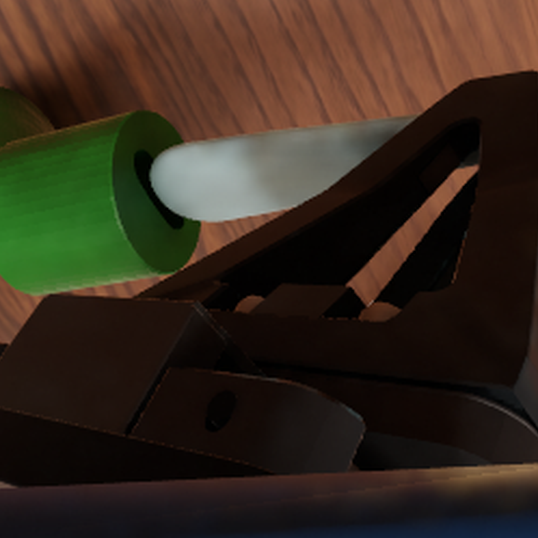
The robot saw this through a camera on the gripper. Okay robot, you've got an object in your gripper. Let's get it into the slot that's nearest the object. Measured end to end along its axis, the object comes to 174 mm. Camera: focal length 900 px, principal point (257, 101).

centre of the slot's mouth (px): (160, 190)
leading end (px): (160, 190)
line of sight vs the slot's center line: 59 degrees
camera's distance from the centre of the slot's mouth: 21.1 cm
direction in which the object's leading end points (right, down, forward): [-0.81, 0.18, 0.56]

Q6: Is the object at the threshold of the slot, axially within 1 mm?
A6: yes
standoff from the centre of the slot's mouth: 0.2 mm
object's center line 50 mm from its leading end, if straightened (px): (361, 148)
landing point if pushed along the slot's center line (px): (159, 190)
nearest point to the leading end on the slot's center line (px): (160, 190)

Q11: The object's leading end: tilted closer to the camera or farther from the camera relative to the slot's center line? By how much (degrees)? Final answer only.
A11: farther, 10 degrees

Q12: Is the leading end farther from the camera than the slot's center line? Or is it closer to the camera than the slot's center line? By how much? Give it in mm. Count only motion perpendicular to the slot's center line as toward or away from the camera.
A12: closer, 0.3 mm

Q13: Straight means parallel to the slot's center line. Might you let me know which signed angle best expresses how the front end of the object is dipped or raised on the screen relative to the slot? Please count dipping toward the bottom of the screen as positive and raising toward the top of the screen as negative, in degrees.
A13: -2°

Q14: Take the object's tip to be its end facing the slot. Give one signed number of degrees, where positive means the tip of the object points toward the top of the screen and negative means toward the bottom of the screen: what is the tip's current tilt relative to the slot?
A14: 2
